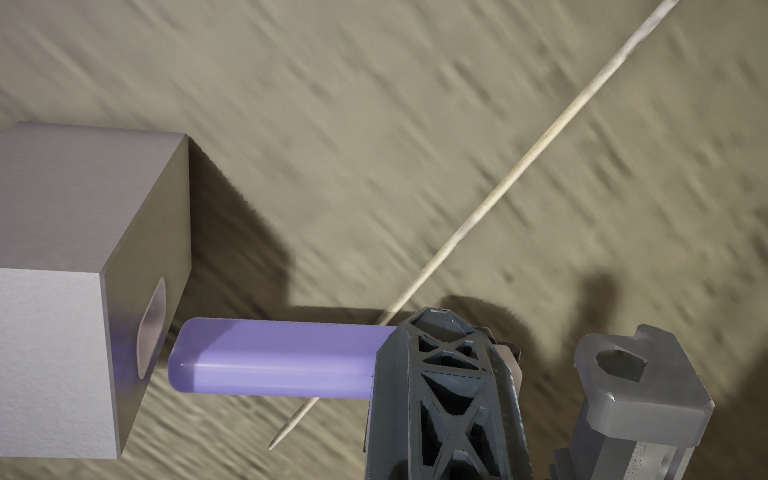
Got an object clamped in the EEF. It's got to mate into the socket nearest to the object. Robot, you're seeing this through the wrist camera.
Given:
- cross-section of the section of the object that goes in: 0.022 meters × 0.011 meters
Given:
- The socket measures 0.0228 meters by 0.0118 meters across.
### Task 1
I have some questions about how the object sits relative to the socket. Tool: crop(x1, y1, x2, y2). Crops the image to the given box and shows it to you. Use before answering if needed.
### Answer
crop(70, 120, 400, 450)
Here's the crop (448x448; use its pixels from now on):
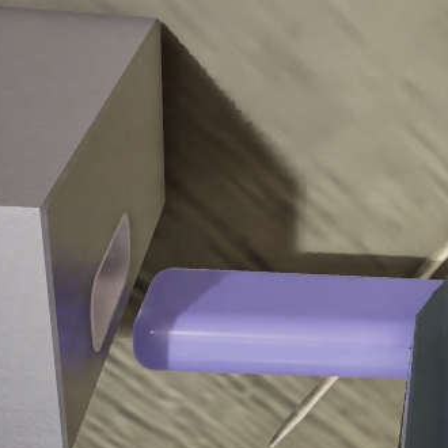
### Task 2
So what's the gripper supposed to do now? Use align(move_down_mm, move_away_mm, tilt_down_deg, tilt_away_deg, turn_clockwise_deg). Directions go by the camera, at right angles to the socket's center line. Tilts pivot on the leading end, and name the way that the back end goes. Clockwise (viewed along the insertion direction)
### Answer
align(-5.8, -13.0, 0, 0, -7)
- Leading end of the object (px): (141, 316)
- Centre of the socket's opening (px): (112, 279)
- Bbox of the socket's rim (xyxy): [93, 221, 128, 342]
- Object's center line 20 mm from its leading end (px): (259, 320)
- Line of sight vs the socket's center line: 78°
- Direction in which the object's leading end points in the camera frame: [-0.99, -0.06, -0.11]
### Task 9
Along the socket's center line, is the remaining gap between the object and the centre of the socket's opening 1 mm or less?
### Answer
No
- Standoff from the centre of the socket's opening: 2.7 mm
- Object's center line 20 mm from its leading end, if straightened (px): (258, 320)
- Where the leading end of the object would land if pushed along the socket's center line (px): (125, 315)
